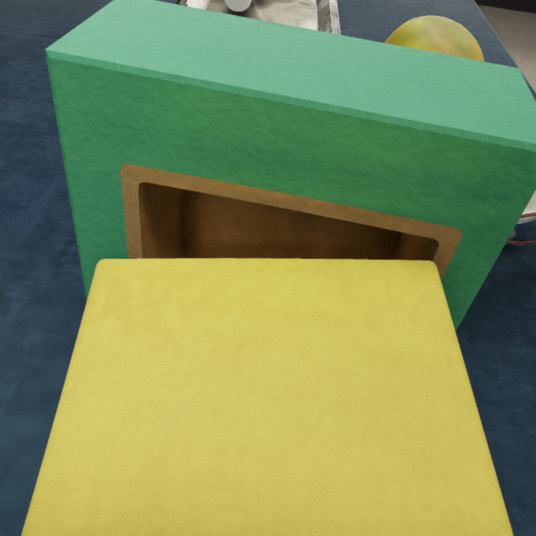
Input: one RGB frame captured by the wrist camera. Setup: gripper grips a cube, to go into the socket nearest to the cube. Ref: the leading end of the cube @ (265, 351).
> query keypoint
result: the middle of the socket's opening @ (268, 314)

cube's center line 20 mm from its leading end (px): (265, 425)
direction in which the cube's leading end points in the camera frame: [-0.01, -0.74, 0.67]
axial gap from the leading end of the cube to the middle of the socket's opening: 13 mm
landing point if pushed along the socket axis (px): (273, 313)

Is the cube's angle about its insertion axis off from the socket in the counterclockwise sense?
Yes.

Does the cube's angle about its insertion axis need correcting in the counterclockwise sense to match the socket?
No.

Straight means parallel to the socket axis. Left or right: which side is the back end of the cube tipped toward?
Right

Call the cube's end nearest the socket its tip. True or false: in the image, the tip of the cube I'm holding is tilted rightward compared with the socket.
False

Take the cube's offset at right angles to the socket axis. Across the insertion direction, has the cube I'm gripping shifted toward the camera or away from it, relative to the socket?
It has shifted toward the camera.

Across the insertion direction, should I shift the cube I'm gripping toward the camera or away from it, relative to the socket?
I should shift it away from the camera.

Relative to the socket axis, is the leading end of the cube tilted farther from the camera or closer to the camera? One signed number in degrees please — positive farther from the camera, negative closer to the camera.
-4

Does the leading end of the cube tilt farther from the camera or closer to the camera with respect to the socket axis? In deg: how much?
4° closer

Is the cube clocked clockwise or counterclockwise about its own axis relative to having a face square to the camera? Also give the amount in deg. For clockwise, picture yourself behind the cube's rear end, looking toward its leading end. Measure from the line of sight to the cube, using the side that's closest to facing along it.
1° clockwise
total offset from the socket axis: 1 mm
